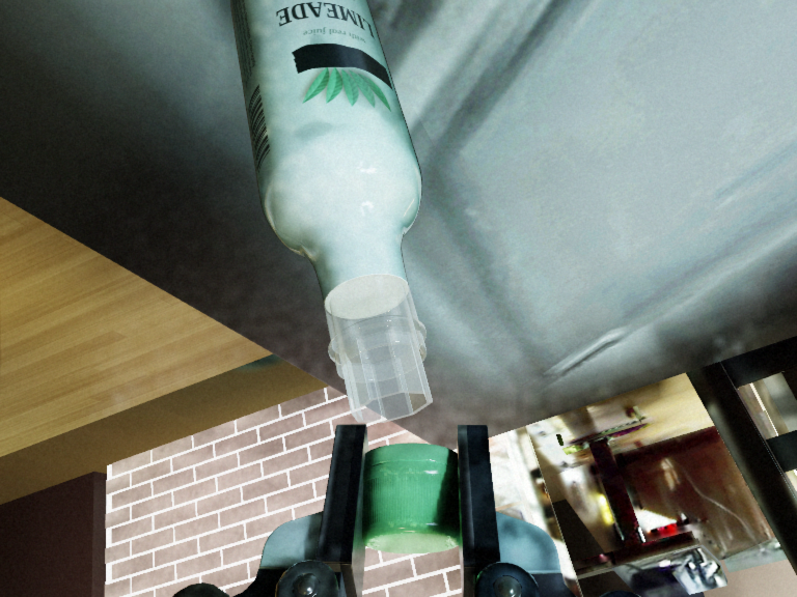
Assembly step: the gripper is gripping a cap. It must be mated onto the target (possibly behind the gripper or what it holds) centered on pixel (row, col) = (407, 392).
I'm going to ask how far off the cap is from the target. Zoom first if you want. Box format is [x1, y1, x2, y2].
[220, 310, 490, 580]
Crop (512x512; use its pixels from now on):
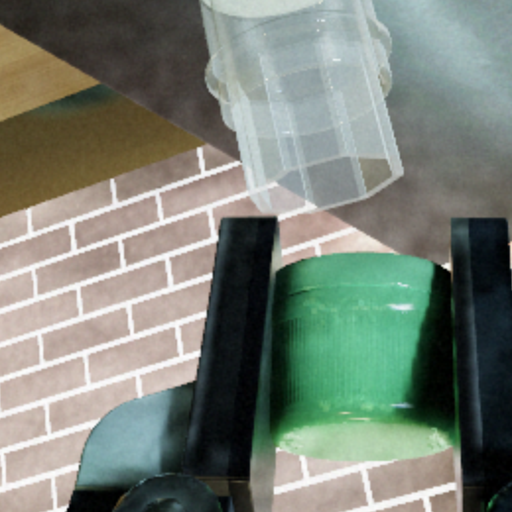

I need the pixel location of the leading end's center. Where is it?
(362, 284)

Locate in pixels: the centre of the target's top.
(327, 184)

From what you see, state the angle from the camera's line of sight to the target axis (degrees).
71°

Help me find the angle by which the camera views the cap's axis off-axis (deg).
71°

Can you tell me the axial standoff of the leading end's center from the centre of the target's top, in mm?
11.3 mm

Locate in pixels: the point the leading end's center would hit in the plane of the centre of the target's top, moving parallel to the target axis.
(343, 203)

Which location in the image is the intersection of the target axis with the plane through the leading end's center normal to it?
(347, 269)

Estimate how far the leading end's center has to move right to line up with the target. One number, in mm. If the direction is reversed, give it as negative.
-1.4

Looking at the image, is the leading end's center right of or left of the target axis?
Right

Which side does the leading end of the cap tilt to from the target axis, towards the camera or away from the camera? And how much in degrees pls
Away, 5°

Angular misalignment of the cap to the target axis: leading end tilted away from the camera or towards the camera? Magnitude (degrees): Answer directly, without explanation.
Away, 5°

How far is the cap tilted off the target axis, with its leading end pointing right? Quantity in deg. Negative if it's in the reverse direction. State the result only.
+13

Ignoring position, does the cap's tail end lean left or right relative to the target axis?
Left

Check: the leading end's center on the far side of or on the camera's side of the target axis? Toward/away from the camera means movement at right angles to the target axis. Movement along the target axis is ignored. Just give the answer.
Far side

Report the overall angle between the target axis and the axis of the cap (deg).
14°

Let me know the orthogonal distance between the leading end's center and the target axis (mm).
9.3 mm
